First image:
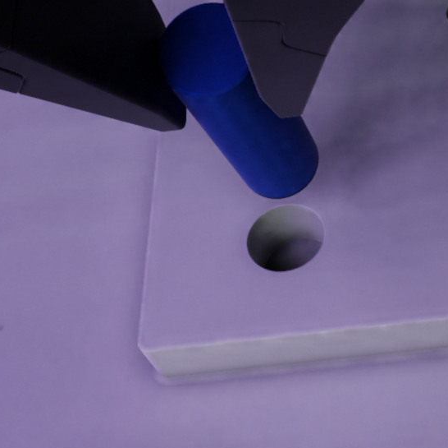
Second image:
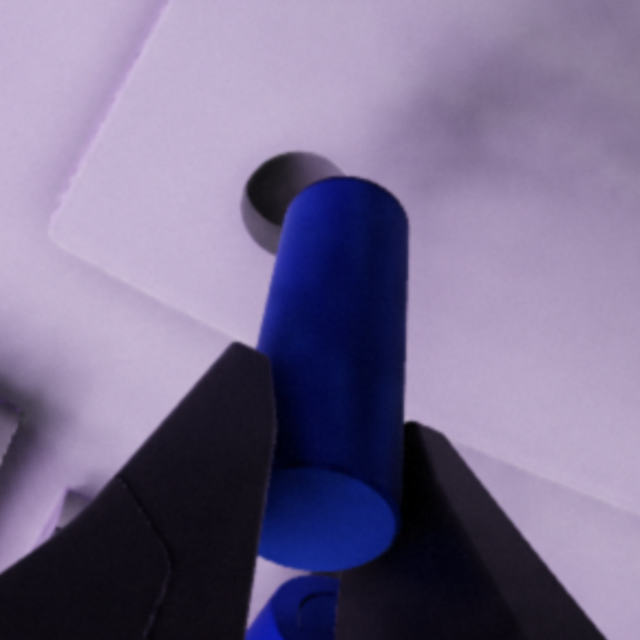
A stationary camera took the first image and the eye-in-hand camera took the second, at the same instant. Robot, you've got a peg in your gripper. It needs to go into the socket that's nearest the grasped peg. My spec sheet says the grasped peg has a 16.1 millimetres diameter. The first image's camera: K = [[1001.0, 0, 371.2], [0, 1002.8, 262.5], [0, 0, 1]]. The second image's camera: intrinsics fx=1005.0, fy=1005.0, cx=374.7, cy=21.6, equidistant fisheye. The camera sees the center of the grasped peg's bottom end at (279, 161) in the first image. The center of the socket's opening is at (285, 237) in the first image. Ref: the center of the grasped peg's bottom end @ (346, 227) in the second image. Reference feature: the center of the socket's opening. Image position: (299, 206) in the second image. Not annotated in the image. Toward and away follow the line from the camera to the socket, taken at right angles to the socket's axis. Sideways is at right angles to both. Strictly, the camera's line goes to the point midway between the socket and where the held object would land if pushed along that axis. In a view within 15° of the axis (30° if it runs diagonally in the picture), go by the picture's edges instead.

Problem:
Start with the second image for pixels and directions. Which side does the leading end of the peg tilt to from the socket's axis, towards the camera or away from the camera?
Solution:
towards
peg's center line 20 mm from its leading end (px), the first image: (254, 122)

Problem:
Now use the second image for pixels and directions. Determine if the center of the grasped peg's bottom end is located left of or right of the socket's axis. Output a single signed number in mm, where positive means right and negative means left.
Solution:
6

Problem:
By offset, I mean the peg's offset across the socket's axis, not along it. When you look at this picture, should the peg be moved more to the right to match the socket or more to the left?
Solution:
left
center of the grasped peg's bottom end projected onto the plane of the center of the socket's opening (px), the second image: (337, 185)
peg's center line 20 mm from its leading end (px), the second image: (334, 324)
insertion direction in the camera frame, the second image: [-0.10, -0.13, 0.99]
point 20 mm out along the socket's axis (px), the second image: (303, 255)
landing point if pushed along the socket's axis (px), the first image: (300, 213)

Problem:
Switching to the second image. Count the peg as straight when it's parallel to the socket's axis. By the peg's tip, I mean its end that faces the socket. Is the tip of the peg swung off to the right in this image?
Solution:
Yes.
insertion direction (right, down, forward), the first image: [0.16, 0.52, 0.84]

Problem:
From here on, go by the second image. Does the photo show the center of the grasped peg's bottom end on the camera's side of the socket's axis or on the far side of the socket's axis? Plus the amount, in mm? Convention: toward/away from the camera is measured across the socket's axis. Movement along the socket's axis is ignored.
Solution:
2 mm to the camera's side

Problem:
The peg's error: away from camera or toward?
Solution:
Toward the camera.
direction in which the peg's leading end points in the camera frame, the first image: [0.14, 0.26, 0.96]
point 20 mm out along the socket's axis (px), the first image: (261, 182)
